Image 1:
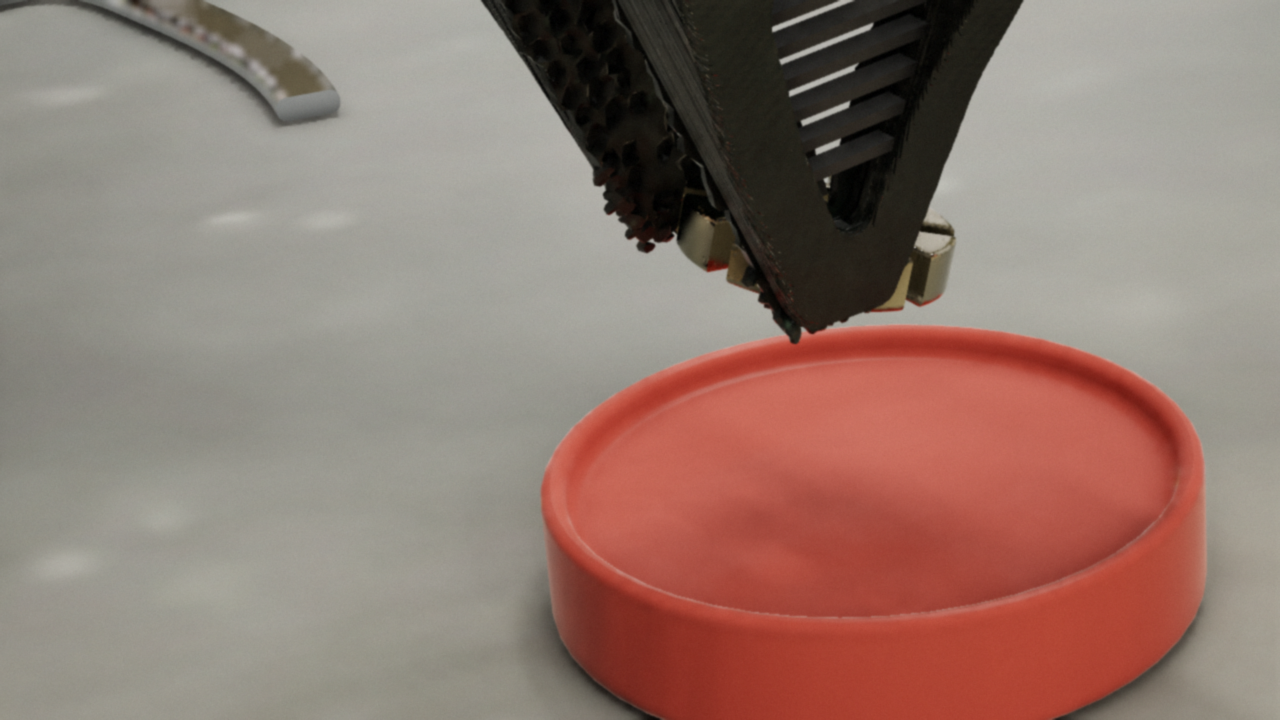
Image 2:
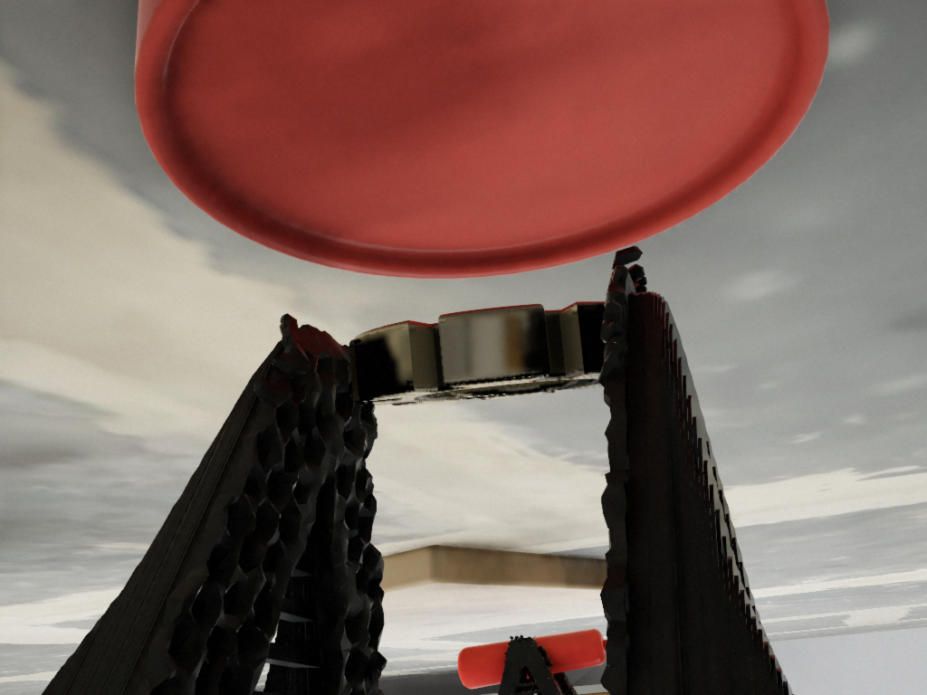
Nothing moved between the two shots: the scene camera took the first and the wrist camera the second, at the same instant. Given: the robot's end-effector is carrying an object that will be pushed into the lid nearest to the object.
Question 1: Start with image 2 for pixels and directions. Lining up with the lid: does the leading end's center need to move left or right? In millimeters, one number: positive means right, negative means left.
0.1
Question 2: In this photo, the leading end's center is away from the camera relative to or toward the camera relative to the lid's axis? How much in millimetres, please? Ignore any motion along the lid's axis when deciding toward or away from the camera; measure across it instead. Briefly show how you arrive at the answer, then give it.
Image 2: leading end at (503, 328), lid at (483, 137)
Image 1: leading end at (810, 262), lid at (868, 460)
Let g be the gap along the axis, d the offset away from image 2's camera, and s the offset to the right in image 2
s ≈ -0.1 mm
In image 2 it looks 22.5 mm out along the axis: 0.83 g + 0.56 d = 22.5
In image 1 it looks -6.0 mm across the axis (right is positive): 0.94 d - 0.34 s = -6.0
Solving: g = 31.4 mm, d = -6.4 mm
=> toward, 6.4 mm
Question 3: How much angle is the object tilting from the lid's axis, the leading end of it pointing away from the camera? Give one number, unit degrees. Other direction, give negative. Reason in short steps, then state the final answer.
If it were straight, the object would be seen about 68° from end-on
It's seen about 83° from end-on
Its rear end leans 83 - 68 = 15° away from the camera, so its leading end points toward the camera
=> -15
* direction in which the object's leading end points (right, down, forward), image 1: [-0.16, 0.92, 0.35]
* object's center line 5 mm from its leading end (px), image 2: (507, 369)
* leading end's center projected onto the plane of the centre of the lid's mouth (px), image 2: (480, 110)
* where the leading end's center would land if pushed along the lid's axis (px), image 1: (825, 470)
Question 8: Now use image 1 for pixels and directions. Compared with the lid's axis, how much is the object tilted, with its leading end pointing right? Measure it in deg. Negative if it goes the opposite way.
-14
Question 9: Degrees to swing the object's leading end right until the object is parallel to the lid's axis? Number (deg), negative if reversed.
14
